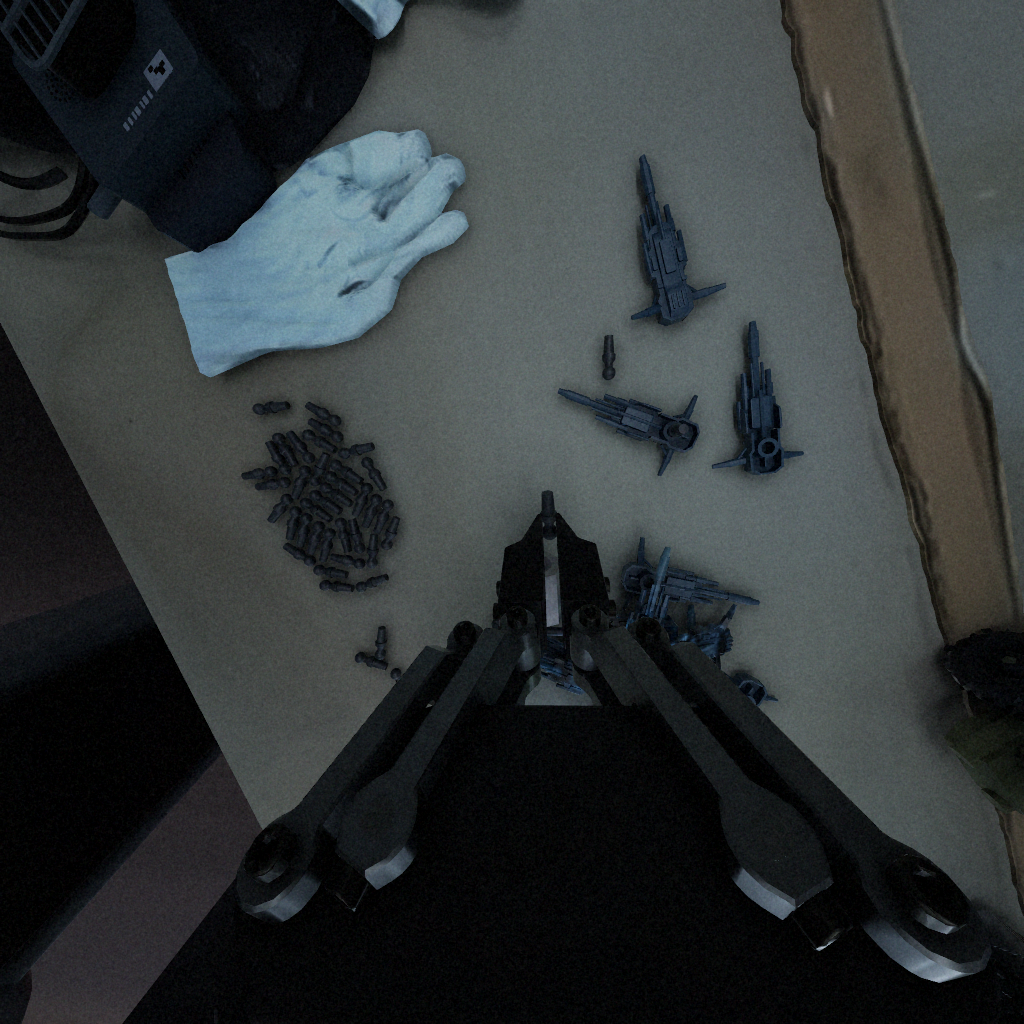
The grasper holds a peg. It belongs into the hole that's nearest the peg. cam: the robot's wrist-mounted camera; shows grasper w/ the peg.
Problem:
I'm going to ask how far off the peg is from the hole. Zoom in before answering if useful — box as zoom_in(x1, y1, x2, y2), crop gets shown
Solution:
zoom_in(490, 460, 630, 600)
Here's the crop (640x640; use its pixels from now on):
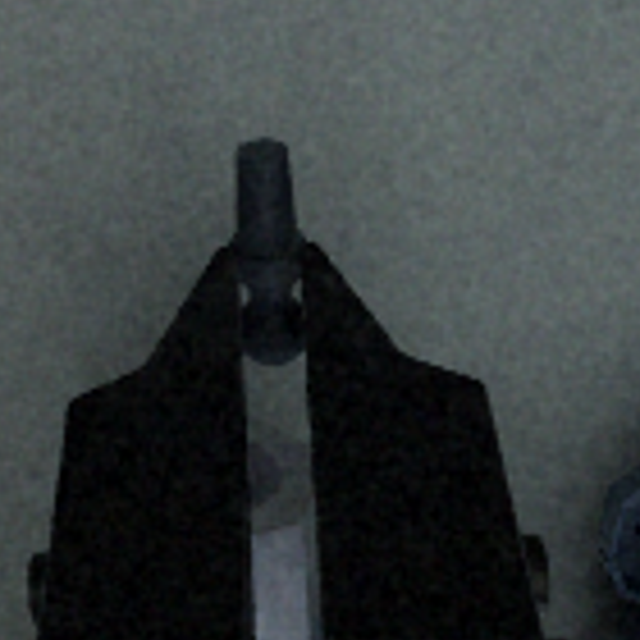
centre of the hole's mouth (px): (221, 476)
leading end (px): (274, 360)
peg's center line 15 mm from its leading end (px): (266, 227)
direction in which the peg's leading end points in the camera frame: [0.11, 0.87, 0.49]
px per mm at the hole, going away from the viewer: 6.1
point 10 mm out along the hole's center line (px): (214, 400)
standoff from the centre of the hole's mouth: 0.017 m
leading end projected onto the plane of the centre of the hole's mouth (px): (283, 493)
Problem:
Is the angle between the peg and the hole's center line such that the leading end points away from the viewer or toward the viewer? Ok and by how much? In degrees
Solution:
toward, 1 degree
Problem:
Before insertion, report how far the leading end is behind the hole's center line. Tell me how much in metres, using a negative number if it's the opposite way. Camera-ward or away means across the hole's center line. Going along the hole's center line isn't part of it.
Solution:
-0.003
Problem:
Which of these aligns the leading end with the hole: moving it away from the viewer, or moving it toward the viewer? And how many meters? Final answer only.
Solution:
away, 0.003 m
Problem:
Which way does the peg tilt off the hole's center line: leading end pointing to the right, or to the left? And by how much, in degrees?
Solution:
0 degrees
